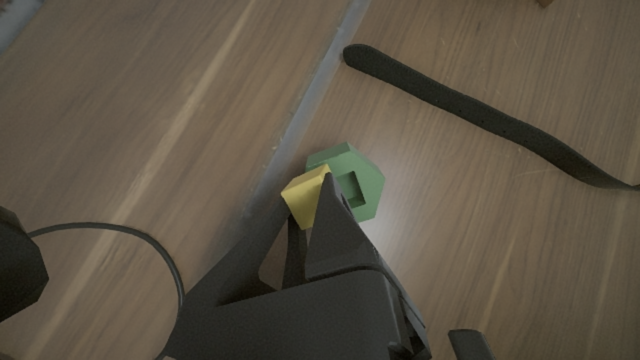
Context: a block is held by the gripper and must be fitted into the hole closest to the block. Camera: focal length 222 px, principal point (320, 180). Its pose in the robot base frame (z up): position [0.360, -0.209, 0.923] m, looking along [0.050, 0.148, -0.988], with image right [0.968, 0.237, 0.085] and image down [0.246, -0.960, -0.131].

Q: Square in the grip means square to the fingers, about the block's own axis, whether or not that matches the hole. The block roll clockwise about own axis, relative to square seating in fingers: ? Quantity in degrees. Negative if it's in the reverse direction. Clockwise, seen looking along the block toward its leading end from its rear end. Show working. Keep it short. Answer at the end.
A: Across its leading end, its midline runs from (309, 170) to (327, 204)
Square in the fingers, that would run from (309, 170) to (326, 204)
So it's rolled about 1° counterclockwise
=> -1
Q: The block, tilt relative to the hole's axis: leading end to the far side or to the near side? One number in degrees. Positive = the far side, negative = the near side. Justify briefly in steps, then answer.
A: Leading end at (318, 188)
20 mm back along its center line: (312, 200)
If it were straight, that would be at (317, 202)
The difference has a component of 2.5 px to the near side
At about 1.5 px/mm, that's 2.5 / 1.5 = 1.7 mm
Its rear end leans asin(1.7 / 20) = 5° that way, so its leading end points to the far side
=> 5
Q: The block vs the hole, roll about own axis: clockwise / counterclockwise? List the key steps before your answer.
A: Across its leading end, its midline runs from (309, 170) to (327, 204)
Matched to the hole, that would run from (311, 170) to (325, 205)
So it's rolled about 6° counterclockwise
=> Counterclockwise
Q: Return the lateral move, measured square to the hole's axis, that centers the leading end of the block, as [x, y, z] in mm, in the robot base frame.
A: [17.6, -2.4, -2.1]
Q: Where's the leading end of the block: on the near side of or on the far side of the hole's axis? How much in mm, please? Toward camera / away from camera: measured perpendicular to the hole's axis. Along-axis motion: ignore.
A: Near side, 8.6 mm
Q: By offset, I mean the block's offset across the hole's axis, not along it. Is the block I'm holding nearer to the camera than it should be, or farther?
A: It's nearer than it should be.
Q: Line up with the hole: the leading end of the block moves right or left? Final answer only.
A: Right
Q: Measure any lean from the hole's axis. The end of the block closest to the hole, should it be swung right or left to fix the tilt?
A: It should be swung left.
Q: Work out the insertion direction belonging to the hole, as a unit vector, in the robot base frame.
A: [-0.03, 0.52, -0.86]
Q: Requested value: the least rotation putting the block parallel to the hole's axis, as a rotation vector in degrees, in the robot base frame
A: [2, 8, 5]
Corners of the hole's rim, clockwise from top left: (316, 184), (354, 170), (366, 203), (330, 215)
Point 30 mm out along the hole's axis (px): (345, 217)
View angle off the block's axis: 23°
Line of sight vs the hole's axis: 27°
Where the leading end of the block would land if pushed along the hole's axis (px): (318, 184)
